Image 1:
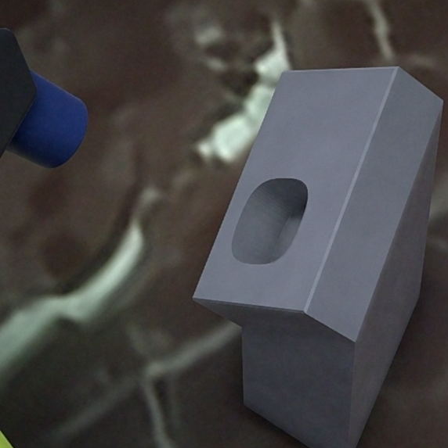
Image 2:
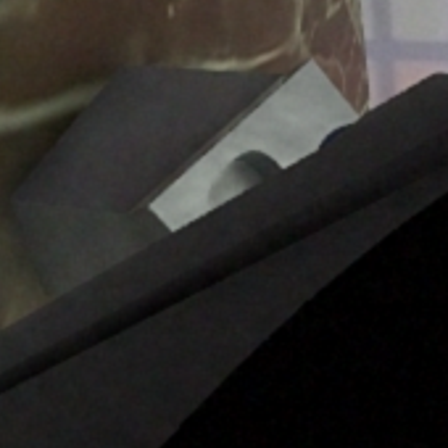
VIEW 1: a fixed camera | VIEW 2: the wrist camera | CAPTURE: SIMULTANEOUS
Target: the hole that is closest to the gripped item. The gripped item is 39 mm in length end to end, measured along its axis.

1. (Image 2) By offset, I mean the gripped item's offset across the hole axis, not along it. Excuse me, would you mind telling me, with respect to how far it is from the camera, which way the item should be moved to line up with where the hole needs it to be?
Farther from the camera
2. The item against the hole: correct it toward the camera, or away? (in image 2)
away
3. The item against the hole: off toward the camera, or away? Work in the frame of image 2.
toward the camera
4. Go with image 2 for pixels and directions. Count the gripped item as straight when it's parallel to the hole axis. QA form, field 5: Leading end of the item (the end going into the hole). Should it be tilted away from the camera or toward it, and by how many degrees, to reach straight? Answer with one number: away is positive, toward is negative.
-2.3°
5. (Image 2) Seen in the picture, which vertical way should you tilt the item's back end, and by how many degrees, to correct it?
Up, 6.7°
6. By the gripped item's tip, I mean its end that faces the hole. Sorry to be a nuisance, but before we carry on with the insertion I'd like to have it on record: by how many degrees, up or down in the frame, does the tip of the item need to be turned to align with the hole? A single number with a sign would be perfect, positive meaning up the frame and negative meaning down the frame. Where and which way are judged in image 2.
-6.7°
